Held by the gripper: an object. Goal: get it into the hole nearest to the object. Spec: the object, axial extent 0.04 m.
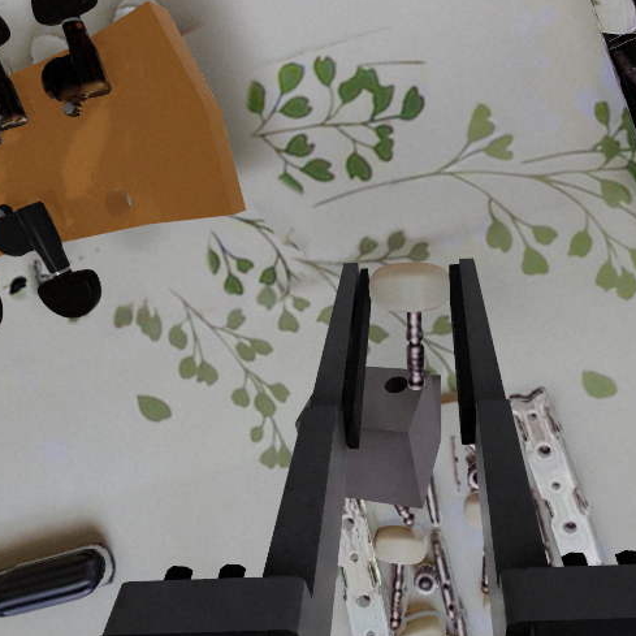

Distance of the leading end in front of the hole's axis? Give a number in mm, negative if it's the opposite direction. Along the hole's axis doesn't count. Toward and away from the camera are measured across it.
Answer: 6.4
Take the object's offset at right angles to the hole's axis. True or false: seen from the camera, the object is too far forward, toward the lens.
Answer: True
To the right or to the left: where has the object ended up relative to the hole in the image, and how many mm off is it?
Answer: To the right, 6.1 mm
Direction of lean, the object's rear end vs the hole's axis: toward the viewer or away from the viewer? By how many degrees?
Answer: 3° away
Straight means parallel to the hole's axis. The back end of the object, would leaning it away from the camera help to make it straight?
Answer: No
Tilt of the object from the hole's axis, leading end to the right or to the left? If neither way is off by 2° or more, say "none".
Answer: left
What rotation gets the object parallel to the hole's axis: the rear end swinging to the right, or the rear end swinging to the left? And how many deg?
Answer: 7° left
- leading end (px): x=416, y=384
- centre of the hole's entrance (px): x=396, y=384
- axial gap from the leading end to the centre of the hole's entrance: 3.7 mm
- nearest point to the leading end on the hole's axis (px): x=394, y=375
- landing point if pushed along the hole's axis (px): x=418, y=394
